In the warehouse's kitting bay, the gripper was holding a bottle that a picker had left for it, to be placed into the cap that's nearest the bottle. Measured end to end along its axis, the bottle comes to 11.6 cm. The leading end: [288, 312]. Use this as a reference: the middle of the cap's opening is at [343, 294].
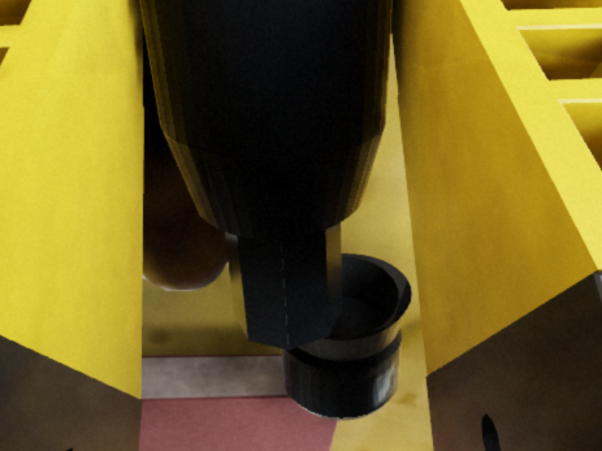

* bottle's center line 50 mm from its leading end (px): [274, 37]
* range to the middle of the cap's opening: 13.4 cm
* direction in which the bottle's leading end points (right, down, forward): [0.01, 0.89, 0.45]
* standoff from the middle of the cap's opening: 4.2 mm
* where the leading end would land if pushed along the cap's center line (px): [289, 329]
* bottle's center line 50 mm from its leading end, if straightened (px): [280, 46]

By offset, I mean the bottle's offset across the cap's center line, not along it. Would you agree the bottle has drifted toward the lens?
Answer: Yes

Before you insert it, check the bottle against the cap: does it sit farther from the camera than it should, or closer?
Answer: Closer

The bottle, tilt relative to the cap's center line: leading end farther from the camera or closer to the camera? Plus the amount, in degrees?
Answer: closer, 4°

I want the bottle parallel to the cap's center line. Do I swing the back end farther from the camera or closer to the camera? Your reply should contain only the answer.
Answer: closer

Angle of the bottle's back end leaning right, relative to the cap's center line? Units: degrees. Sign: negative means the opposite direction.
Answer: -1

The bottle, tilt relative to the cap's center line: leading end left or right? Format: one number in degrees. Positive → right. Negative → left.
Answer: +1

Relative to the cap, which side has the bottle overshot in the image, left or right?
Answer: Left

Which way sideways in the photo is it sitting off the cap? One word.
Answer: left
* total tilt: 5°
